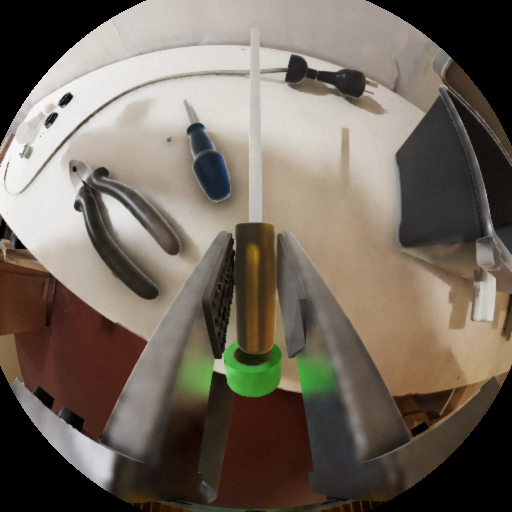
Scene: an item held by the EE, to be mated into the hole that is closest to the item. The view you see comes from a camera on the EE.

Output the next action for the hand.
Shift the item 2.0 mm left and 4.2 mm away from the camera. Then guide it straight in.
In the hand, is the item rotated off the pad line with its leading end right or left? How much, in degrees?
0°
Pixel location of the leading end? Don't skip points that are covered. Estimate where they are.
(255, 347)
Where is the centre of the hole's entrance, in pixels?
(252, 353)
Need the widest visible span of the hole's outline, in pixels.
36 px
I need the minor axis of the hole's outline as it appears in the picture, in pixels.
22 px
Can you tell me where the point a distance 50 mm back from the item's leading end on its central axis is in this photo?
(255, 255)
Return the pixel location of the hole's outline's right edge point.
(270, 352)
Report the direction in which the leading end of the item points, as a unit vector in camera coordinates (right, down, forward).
[0.01, 0.99, 0.13]
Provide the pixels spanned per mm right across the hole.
1.7
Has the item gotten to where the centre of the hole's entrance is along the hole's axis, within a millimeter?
no
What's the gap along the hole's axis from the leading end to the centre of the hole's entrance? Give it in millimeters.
7.9 mm
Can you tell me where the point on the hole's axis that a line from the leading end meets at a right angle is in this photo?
(251, 343)
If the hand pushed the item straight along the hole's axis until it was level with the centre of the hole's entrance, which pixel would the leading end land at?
(256, 358)
